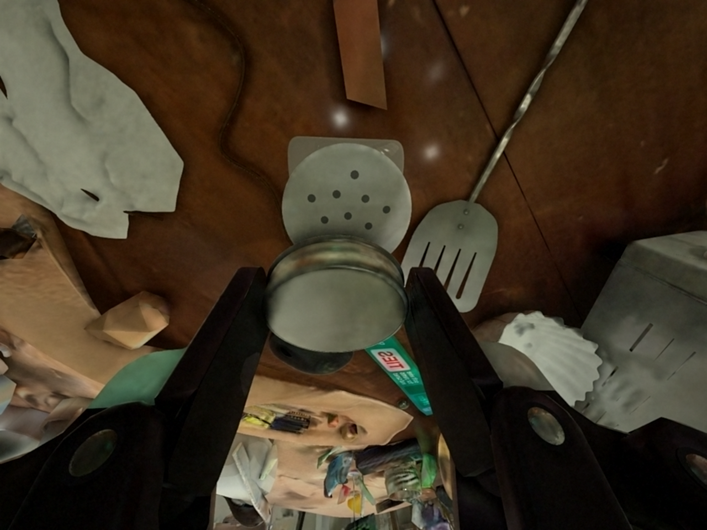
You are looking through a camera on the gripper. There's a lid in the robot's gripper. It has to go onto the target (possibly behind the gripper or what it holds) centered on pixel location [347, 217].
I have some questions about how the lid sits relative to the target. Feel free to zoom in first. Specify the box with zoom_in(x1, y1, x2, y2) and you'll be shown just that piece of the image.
zoom_in(110, 60, 500, 450)
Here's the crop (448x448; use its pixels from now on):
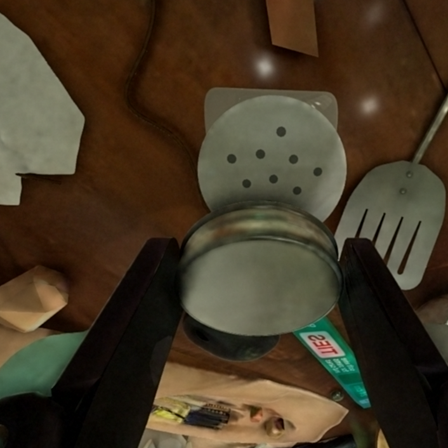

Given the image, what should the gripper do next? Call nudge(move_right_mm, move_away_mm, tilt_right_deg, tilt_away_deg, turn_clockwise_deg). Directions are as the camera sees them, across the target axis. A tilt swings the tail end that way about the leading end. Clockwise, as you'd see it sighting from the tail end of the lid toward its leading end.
nudge(3.9, -23.1, 0, -11, 0)

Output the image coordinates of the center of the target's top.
(273, 181)

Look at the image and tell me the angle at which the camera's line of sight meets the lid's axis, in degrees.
48.4°

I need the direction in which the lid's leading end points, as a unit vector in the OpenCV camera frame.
[-0.05, -0.66, 0.75]

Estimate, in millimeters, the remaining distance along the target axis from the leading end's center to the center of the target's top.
5.4 mm

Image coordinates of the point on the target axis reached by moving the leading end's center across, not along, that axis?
(274, 188)

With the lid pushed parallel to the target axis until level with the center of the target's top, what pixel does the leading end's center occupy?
(261, 254)
